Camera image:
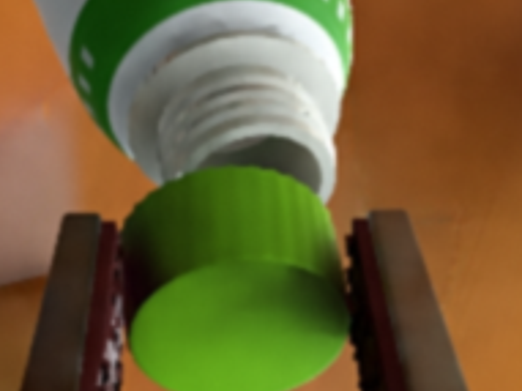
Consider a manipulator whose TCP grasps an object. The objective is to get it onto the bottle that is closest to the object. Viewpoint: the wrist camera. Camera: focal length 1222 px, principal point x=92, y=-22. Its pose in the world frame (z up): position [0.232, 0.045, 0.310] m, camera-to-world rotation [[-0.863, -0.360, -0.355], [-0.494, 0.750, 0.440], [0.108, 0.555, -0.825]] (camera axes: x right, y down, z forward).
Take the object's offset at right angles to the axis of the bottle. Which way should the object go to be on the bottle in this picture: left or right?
right

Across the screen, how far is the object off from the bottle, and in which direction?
6 mm to the left

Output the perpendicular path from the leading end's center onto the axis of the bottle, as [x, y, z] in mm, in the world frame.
[-3.8, -5.4, 0.0]

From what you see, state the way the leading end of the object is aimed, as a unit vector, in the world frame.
[-0.04, -0.06, -1.00]

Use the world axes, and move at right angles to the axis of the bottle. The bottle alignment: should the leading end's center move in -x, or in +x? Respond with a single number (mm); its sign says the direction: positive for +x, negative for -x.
-4

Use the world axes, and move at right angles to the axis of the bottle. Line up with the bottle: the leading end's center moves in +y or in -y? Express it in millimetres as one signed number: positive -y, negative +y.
5

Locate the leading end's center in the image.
x=224, y=244

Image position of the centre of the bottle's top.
x=254, y=187

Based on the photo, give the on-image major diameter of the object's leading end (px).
219 px

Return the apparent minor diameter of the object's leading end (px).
147 px

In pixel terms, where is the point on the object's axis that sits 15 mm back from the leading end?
x=238, y=328

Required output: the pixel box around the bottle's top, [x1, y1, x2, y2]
[172, 123, 336, 246]

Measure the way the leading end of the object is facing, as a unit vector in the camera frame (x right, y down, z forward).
[-0.04, -0.58, 0.81]

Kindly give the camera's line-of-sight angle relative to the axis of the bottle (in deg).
46 deg

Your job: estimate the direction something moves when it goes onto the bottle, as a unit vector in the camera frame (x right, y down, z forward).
[-0.11, -0.55, 0.83]

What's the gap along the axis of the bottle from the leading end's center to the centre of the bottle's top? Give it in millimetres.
8 mm

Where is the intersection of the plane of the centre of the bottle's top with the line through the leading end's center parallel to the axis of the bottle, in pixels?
x=214, y=203
